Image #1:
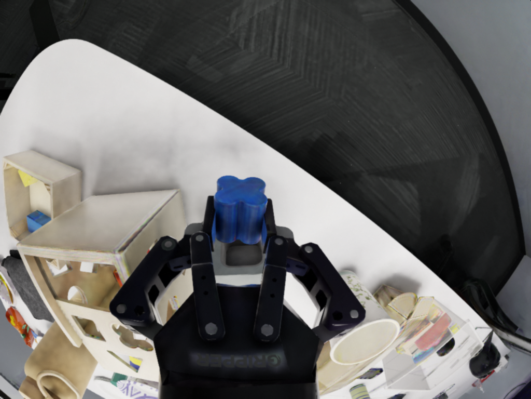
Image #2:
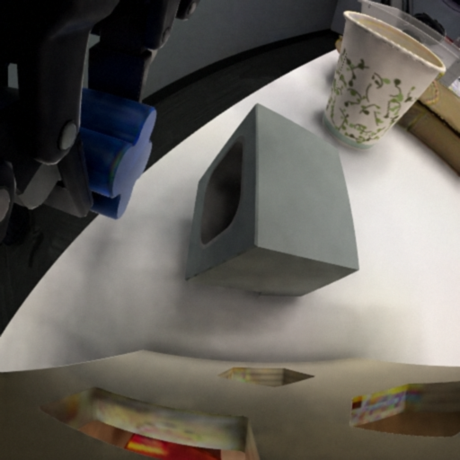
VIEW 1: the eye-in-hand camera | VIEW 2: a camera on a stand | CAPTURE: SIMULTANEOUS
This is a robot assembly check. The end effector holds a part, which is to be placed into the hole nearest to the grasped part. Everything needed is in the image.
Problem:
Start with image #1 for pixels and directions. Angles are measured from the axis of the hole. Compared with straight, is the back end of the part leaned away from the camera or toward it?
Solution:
Away from the camera
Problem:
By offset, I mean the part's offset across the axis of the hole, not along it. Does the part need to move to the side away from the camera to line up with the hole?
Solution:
Yes
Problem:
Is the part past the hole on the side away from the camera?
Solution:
No
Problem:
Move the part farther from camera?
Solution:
Yes
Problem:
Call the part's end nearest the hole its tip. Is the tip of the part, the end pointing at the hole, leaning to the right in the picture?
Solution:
No
